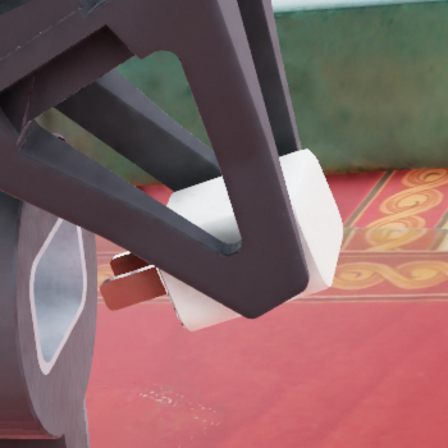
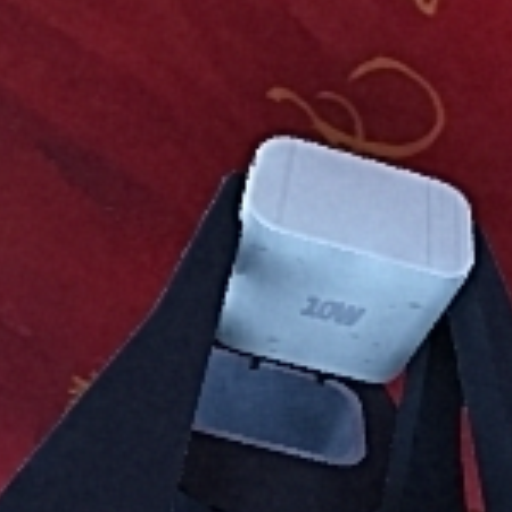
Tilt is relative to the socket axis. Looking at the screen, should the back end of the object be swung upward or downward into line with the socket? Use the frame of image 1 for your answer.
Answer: downward
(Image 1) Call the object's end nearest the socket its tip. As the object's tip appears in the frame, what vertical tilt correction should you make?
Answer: Tip tilted up
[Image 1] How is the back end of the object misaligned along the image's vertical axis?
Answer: Tilted up
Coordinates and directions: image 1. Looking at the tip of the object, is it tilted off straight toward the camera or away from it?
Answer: Away
